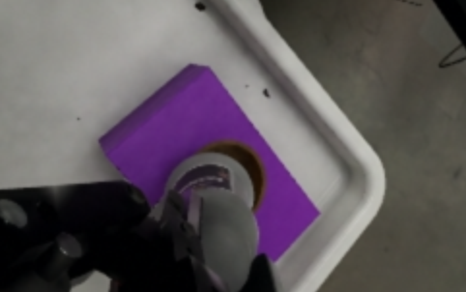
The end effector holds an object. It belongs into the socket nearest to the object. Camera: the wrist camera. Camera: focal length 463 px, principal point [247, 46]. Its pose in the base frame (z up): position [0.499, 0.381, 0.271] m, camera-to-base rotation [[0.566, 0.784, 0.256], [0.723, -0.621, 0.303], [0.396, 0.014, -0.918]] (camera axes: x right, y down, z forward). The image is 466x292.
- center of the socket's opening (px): [224, 186]
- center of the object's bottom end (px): [209, 195]
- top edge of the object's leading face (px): [209, 151]
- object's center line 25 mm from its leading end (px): [209, 215]
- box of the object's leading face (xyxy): [164, 151, 253, 238]
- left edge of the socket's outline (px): [182, 192]
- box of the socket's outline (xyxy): [182, 144, 262, 229]
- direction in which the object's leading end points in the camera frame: [-0.09, -0.04, 1.00]
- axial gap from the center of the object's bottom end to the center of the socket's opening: 11.7 mm
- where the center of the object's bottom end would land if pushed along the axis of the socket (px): [201, 188]
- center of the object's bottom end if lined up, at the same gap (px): [232, 193]
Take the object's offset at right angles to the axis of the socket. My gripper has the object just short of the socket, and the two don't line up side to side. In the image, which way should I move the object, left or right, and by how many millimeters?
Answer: Right, 12.2 mm
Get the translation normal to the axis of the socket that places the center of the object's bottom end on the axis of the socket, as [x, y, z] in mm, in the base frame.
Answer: [7.9, 9.3, 0.0]
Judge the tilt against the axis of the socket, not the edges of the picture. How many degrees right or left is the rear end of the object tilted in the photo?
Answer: 18° left.
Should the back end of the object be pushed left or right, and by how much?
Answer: Right, 18°
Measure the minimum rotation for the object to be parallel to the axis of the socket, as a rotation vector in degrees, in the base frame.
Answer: [-15, 10, 0]
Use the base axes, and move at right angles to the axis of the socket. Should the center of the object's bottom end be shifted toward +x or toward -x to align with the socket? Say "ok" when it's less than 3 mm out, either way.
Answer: +x
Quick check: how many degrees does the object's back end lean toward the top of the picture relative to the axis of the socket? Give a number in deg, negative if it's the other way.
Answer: -1
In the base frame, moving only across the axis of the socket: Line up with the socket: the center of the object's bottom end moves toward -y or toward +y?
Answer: +y
